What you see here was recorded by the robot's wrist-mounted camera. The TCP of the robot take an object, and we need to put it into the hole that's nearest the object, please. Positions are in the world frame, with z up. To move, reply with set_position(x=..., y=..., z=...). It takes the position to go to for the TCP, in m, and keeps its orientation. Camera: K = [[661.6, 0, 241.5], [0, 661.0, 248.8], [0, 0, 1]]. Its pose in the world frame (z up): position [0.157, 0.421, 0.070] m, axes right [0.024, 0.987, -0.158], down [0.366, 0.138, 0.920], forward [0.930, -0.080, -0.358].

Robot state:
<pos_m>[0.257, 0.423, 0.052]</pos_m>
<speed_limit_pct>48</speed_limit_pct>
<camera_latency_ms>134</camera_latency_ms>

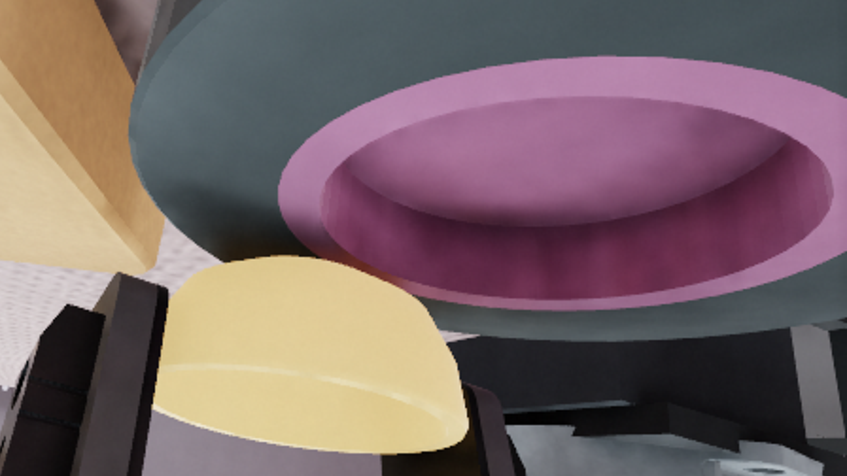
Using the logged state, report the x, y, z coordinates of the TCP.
[0.257, 0.423, 0.052]

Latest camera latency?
134 ms
